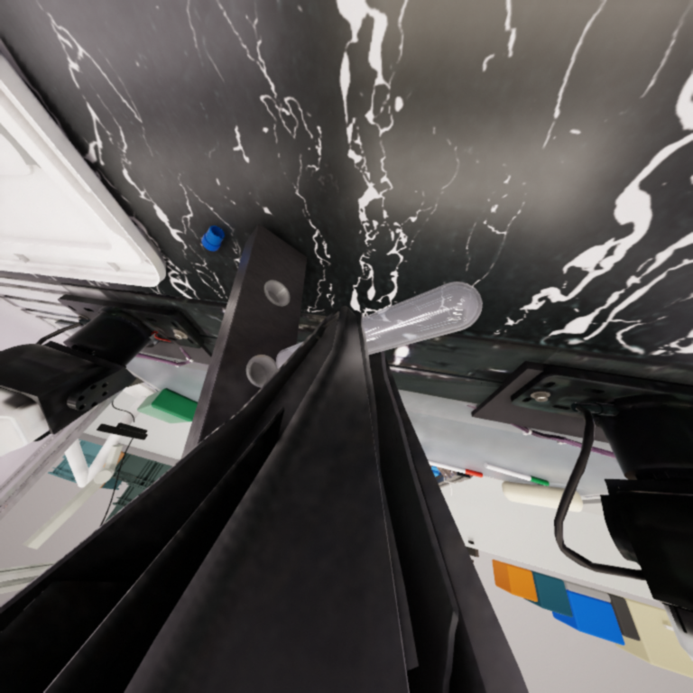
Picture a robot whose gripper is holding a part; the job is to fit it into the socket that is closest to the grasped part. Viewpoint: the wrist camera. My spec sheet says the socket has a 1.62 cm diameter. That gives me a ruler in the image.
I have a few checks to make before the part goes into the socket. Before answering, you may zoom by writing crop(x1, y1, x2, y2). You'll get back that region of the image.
crop(220, 320, 320, 420)
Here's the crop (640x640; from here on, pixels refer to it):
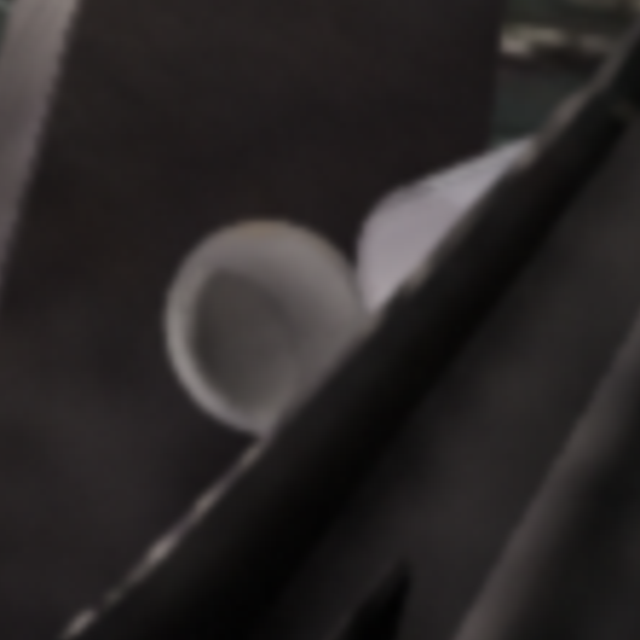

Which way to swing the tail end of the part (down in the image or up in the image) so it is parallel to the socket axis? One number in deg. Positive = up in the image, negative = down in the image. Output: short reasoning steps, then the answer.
Leading end at [435, 269]
10 mm back along its center line: [520, 240]
If it were straight, that would be at [516, 232]
The difference has a component of 9.2 px down in the image
At about 15.17 px/mm, that's 9.2 / 15.17 = 0.6 mm
Its tail end leans asin(0.6 / 10) = 3° that way, so its leading end points up in the image
=> 3

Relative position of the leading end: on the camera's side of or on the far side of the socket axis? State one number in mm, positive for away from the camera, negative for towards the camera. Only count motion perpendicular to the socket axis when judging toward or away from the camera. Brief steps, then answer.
Leading end at [435, 269], socket at [276, 326]
Gap along the axis ≈ 30.7 mm
Pushed straight in, it lands at [241, 357]
Its miss has a component of 45.0 px towards the camera
Scale that way ≈ 11.09 px/mm
Offset = 45.0 / 11.09 = 4.1 mm
=> -4.1

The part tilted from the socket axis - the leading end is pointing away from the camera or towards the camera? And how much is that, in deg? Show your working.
If it were straight, the part would be seen about 35° from end-on
It's seen about 35° from end-on
Its tail end leans 35 - 35 = 0°
=> 0°
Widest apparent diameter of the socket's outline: 187 px
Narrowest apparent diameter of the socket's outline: 174 px
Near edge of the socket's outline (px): [192, 364]
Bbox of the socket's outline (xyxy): [182, 236, 361, 419]
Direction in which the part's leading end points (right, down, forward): [-0.74, 0.23, 0.63]
